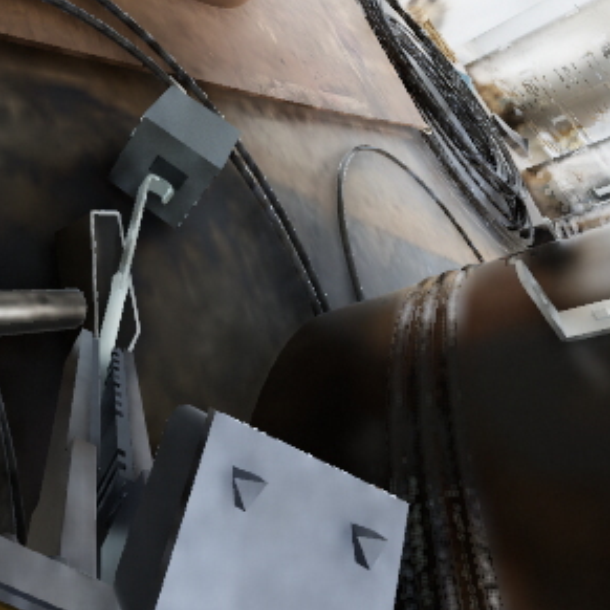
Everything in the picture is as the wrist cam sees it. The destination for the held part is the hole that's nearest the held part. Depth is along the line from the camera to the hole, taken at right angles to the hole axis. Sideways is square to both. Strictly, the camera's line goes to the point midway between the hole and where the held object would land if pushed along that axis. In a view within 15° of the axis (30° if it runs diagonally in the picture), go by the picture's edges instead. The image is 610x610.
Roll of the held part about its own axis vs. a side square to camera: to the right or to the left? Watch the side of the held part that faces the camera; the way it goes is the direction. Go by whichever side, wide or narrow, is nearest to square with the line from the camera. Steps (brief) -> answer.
Across its leading end, its midline runs from (146, 178) to (168, 189)
Square to the camera, that would run from (145, 181) to (170, 186)
So it's rolled about 18° to the right
=> Right
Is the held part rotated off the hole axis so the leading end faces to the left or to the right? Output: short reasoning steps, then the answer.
Leading end at (157, 183)
50 mm back along its center line: (142, 261)
If it were straight, that would be at (111, 248)
The difference has a component of 32.2 px to the right
At about 2.54 px/mm, that's 32.2 / 2.54 = 12.7 mm
Its rear end leans asin(12.7 / 50) = 15° that way, so its leading end points to the left
=> Left
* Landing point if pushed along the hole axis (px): (167, 169)
